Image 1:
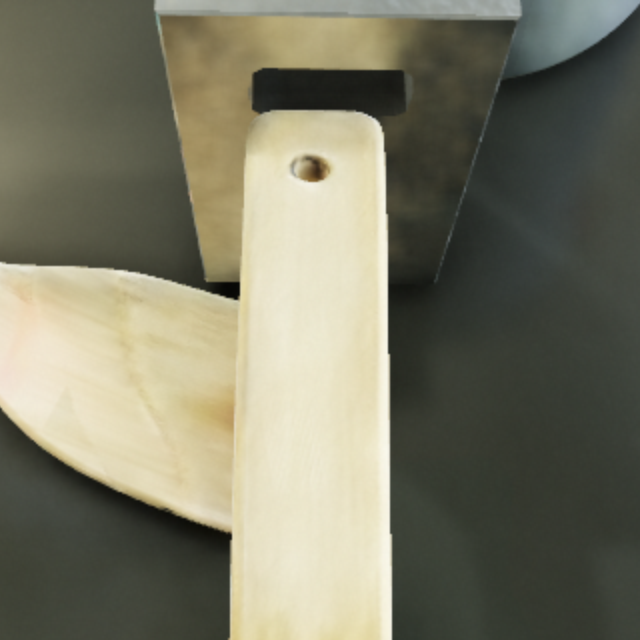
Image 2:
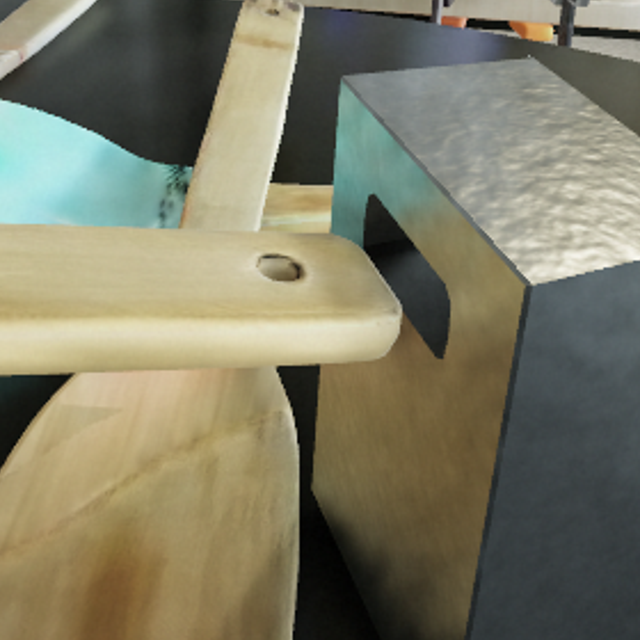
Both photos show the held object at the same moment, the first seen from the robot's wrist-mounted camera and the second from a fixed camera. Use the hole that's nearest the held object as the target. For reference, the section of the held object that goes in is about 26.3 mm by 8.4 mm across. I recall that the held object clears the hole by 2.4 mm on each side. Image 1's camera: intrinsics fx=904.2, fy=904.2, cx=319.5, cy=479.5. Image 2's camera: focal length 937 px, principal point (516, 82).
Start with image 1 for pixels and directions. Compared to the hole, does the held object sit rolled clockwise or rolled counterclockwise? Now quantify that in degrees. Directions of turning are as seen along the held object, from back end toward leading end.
Counterclockwise, 1°

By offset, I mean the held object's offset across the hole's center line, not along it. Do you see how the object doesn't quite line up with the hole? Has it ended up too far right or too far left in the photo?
It's ended up too far left.

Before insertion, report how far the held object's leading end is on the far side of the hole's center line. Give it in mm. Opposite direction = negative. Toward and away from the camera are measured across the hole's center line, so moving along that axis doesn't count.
5.0

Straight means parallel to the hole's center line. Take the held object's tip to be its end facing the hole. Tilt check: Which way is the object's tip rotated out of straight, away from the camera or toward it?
The tip is rotated 11° away from the camera.

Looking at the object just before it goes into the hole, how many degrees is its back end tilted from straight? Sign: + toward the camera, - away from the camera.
+11°

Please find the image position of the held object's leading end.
(315, 121)

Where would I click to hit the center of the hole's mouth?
(330, 93)

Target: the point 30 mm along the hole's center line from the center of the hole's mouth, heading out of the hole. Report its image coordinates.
(332, 234)

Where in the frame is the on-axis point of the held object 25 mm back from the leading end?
(314, 219)

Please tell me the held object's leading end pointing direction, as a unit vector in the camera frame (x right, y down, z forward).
[0.00, -0.89, 0.45]

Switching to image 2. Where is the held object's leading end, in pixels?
(379, 291)

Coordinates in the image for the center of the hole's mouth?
(403, 271)

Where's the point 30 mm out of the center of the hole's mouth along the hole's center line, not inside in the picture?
(200, 315)

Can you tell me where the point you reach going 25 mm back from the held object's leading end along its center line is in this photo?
(218, 297)

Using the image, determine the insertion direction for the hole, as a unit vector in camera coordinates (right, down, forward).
[0.85, -0.09, 0.51]

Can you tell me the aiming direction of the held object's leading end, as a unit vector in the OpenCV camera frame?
[0.82, 0.09, 0.57]

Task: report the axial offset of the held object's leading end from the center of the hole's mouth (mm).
2.2 mm

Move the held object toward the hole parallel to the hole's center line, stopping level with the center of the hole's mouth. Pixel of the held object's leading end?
(392, 288)

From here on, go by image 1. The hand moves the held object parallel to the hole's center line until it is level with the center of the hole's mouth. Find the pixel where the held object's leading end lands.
(315, 111)

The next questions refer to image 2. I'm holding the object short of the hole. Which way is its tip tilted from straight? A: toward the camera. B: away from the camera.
B

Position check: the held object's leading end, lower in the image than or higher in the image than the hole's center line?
Lower

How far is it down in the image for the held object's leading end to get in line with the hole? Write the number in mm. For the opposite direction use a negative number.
-2.2
